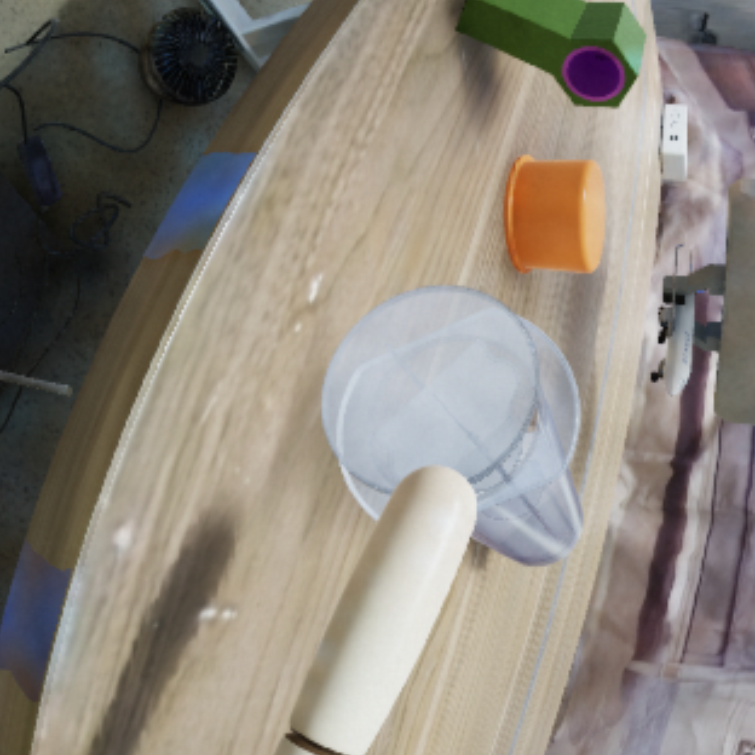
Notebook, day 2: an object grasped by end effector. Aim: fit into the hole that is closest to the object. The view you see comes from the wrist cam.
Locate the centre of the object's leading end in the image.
(450, 472)

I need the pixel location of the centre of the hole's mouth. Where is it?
(593, 74)

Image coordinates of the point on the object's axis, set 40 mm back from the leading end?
(360, 667)

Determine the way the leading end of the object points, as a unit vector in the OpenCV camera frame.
[0.39, -0.79, 0.48]

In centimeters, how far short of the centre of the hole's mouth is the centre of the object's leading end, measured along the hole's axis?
16.52 cm

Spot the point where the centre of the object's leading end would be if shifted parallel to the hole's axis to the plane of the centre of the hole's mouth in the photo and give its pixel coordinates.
(595, 67)

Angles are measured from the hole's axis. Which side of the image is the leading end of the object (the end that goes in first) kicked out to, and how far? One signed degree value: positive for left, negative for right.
-3°

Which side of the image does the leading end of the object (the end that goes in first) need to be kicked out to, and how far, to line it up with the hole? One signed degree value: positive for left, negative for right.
3°
